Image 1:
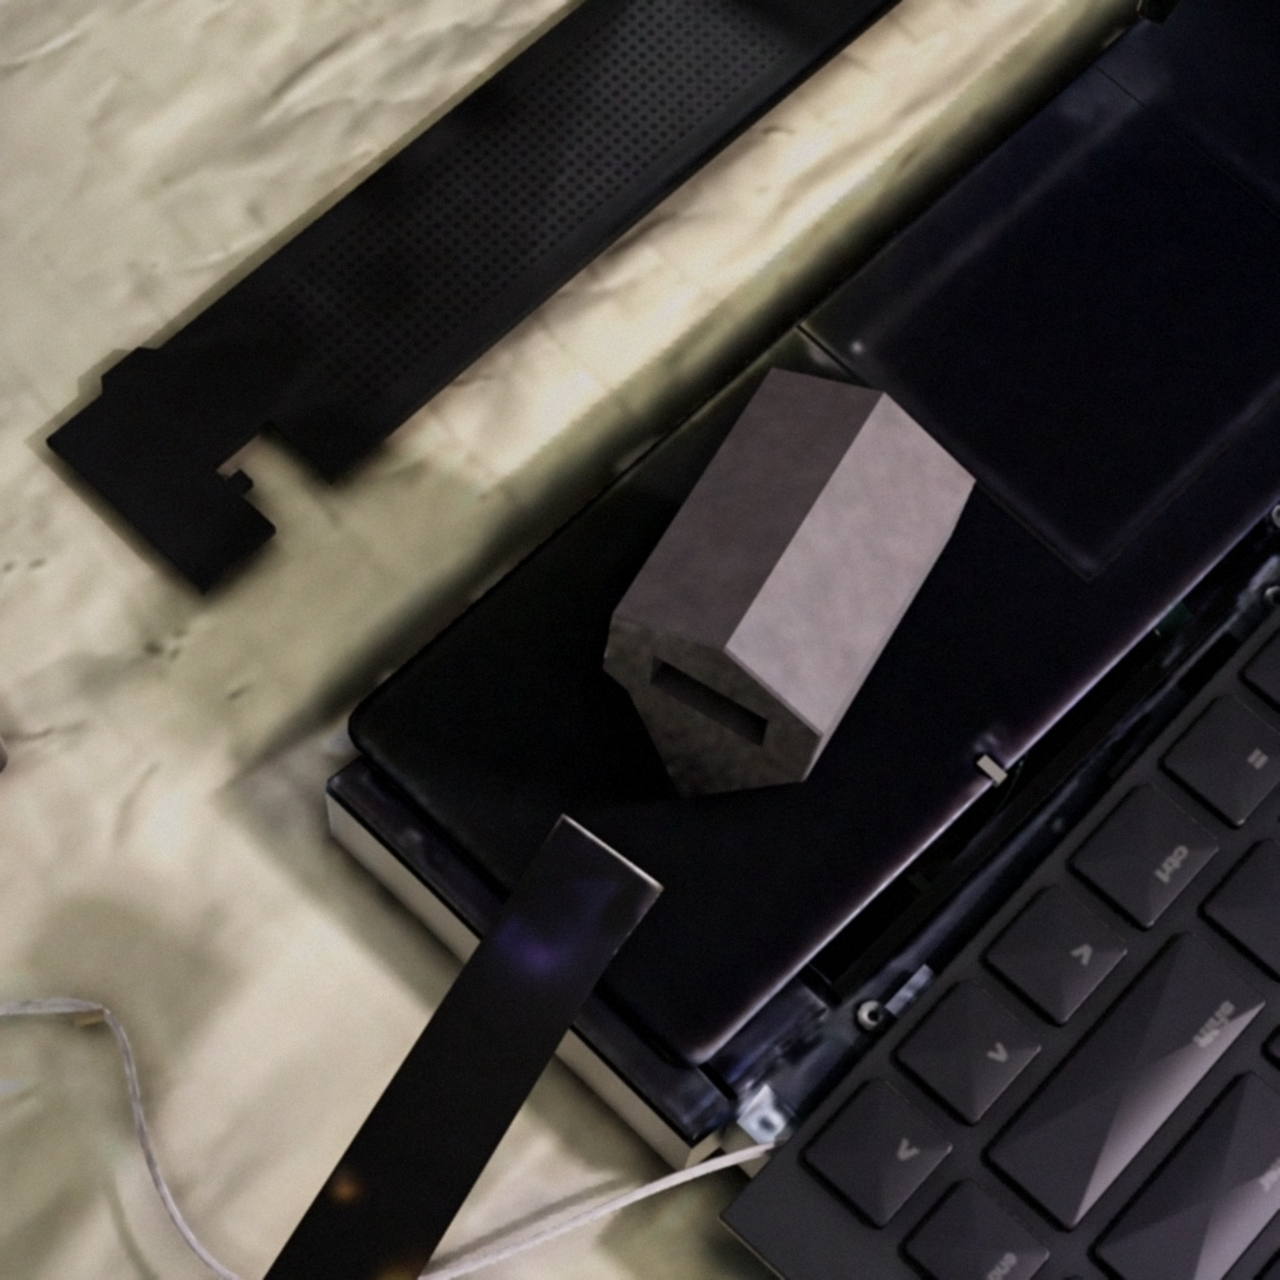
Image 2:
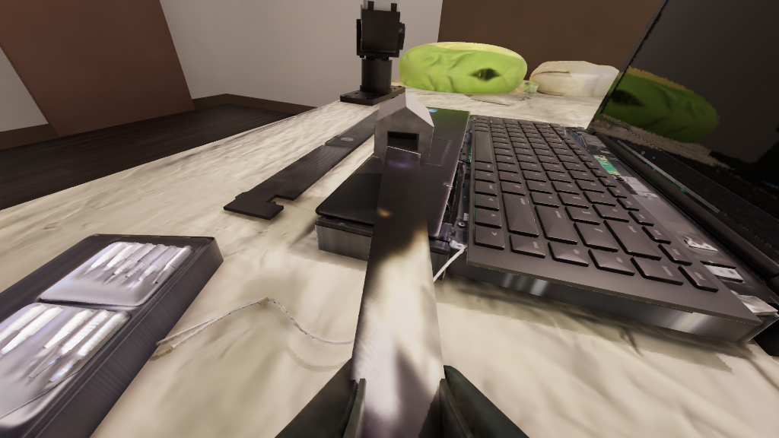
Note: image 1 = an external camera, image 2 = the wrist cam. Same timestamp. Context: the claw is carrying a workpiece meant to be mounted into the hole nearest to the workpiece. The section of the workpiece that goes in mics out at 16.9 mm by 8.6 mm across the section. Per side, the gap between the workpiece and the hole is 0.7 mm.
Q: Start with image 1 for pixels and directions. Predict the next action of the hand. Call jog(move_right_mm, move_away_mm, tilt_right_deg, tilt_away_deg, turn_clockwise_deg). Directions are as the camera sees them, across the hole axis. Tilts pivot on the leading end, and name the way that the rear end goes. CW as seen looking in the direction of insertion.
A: jog(0.2, 0.2, 0, -1, -8)
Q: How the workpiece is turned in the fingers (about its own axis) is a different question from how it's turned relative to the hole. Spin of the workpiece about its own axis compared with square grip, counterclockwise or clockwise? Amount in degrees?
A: clockwise, 8°
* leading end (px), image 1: (611, 855)
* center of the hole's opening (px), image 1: (708, 701)
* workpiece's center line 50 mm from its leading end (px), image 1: (408, 1175)
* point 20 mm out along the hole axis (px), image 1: (634, 819)
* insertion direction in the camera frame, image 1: [0.50, -0.78, 0.37]
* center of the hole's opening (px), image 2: (402, 141)
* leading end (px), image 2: (402, 157)
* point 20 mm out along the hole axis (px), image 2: (402, 153)
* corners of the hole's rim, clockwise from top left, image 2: (387, 131), (419, 133), (417, 151), (386, 148)
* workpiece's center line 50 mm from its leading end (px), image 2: (400, 215)
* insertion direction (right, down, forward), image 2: [0.04, -0.55, 0.83]
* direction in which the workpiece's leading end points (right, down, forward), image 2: [0.05, -0.57, 0.82]
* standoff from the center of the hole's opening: 26.1 mm
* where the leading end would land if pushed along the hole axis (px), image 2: (402, 140)
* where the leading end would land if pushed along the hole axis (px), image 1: (707, 700)
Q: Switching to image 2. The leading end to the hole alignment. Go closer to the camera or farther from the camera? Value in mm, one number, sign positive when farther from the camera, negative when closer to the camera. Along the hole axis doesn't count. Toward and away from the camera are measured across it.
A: +0.3
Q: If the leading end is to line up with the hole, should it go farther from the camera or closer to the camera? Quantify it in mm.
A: farther, 0.3 mm
